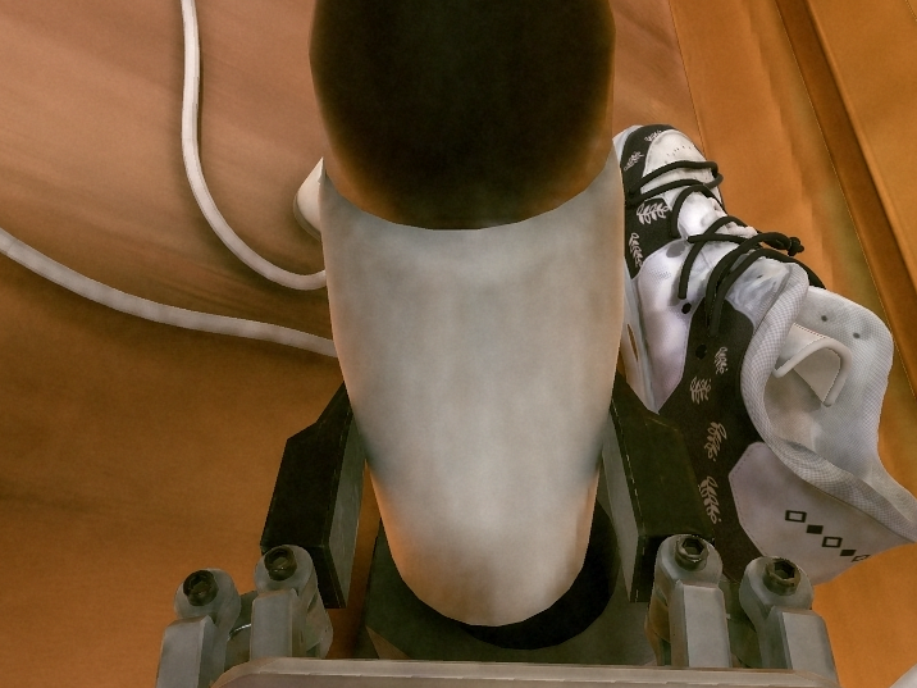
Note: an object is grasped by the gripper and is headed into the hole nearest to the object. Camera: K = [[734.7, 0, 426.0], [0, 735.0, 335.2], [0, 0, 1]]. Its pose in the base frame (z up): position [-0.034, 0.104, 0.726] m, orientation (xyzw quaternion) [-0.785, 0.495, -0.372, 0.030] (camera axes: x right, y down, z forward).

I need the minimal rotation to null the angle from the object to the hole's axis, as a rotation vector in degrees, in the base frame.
[0, -2, 1]
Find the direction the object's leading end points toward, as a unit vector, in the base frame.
[-0.04, -0.65, -0.76]
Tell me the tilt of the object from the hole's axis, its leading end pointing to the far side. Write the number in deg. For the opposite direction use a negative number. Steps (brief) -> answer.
If it were straight, the object would be seen about 25° from end-on
It's seen about 27° from end-on
Its tail end leans 27 - 25 = 2° to the far side, so its leading end points to the near side
=> -2
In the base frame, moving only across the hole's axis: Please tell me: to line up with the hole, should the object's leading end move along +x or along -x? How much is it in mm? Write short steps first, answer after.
Move right ≈ 8.7 mm, along [0.19, -0.75, 0.63]
Move to the far side ≈ -0.6 mm, along [0.98, 0.15, -0.13]
x: 8.7 × 0.19 + -0.6 × 0.98 = 1.1 mm
=> +x, 1.1 mm
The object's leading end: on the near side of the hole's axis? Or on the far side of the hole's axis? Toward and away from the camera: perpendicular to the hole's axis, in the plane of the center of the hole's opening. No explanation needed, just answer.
Far side
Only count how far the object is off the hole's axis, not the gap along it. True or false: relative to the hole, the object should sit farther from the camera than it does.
False
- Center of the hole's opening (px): (518, 548)
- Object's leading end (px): (487, 533)
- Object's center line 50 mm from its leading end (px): (481, 430)
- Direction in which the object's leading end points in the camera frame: [0.09, 0.67, 0.73]
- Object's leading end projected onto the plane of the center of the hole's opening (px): (488, 546)
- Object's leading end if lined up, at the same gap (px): (519, 535)
